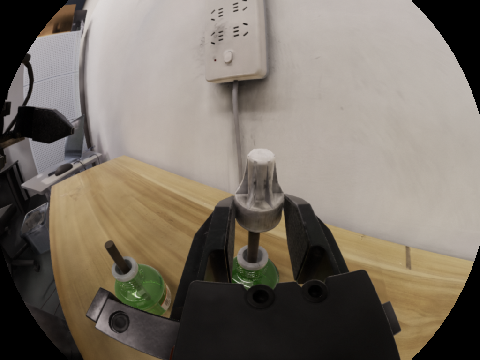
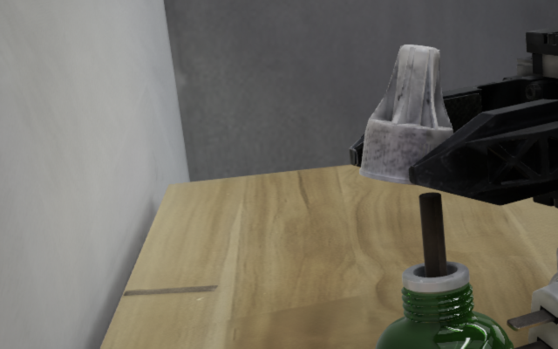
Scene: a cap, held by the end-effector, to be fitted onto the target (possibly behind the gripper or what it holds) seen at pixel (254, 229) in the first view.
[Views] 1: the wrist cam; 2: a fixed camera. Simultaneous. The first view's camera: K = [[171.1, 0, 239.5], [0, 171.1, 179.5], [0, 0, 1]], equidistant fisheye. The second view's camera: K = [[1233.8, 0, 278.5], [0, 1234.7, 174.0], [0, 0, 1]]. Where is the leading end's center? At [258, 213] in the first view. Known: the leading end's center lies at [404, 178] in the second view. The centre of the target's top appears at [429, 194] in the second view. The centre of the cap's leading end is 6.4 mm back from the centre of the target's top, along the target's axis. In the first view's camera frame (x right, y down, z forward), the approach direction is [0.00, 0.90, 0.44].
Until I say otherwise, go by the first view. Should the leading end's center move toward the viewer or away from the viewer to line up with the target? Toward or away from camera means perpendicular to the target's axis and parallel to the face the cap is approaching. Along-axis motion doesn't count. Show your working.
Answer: The first view: leading end at [258, 213], target at [254, 229]
The second view: leading end at [404, 178], target at [429, 194]
Let g be the gap along the axis, d the offset away from the first view's camera, and s the offset to the right in the first view
s ≈ 1.6 mm
In the first view it looks 9.9 mm out along the axis: 0.73 g + 0.68 d - 0.01 s = 9.9
In the second view it looks 5.6 mm out along the axis: 0.97 g - 0.12 d + 0.21 s = 5.6
Solving: g = 6.4 mm, d = 7.7 mm
=> toward

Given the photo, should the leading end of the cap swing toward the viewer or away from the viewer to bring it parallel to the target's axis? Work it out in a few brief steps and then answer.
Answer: Leading end at [258, 213]
30 mm back along its center line: [260, 173]
If it were straight, that would be at [261, 166]
The difference has a component of 5.5 px toward the viewer
At about 0.78 px/mm, that's 5.5 / 0.78 = 7.1 mm
Its top leans asin(7.1 / 30) = 14° that way, so its leading end points away from the viewer
=> toward

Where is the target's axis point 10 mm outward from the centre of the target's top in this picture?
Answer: [255, 216]

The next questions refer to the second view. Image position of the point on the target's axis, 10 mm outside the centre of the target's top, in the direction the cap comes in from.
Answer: [427, 163]

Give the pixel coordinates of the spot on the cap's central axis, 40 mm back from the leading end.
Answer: [419, 49]

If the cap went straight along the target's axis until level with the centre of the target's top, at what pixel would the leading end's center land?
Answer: [406, 198]

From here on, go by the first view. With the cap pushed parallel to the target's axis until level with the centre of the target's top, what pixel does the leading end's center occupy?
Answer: [257, 221]

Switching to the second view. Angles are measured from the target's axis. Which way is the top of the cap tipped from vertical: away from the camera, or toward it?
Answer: away

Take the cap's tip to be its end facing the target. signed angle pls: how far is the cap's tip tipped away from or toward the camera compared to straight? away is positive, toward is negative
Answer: -6°

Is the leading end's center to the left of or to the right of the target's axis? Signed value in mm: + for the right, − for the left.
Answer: -7.5

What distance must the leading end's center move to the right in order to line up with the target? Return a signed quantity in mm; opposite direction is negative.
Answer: +7.5
